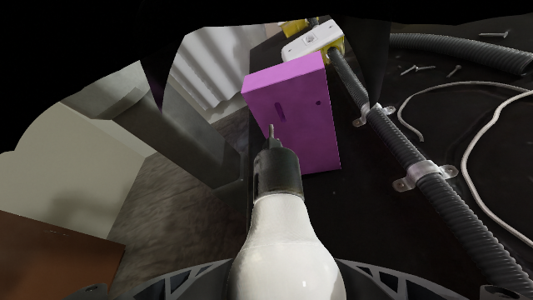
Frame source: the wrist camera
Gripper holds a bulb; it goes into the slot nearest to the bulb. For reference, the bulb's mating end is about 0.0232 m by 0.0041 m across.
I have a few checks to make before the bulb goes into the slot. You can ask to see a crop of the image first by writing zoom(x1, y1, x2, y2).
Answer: zoom(190, 70, 350, 230)
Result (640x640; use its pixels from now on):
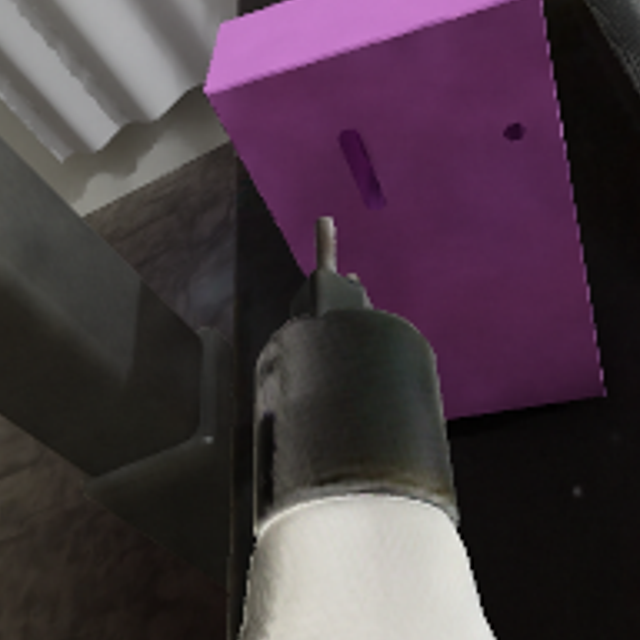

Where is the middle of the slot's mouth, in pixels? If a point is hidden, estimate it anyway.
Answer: (362, 171)

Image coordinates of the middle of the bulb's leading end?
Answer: (338, 251)

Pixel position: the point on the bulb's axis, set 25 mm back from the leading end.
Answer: (344, 346)

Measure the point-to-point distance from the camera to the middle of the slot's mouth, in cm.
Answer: 17.8 cm

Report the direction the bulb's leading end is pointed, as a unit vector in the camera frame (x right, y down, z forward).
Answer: [-0.03, -0.79, 0.61]

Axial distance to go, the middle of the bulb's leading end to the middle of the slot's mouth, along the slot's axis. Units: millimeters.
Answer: 20 mm

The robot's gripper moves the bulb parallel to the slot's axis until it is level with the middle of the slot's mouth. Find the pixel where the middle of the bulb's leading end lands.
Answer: (340, 189)

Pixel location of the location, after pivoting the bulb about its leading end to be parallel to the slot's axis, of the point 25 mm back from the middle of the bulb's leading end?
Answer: (334, 343)

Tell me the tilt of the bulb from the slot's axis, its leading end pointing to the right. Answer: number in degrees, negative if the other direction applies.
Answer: -4.7

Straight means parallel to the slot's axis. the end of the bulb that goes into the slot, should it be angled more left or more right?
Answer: right

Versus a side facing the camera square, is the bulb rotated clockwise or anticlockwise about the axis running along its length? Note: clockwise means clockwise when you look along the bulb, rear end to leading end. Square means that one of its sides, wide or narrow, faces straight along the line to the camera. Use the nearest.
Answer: Anticlockwise

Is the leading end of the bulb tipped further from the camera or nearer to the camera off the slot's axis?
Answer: Nearer

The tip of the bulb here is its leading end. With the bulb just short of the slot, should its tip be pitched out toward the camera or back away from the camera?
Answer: Back away from the camera

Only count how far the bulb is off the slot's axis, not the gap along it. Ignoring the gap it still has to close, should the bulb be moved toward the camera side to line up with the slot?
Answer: Yes

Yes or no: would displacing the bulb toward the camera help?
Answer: Yes

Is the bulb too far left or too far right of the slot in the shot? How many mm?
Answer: Left, 5 mm

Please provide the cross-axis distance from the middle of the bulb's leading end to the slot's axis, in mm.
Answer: 7 mm
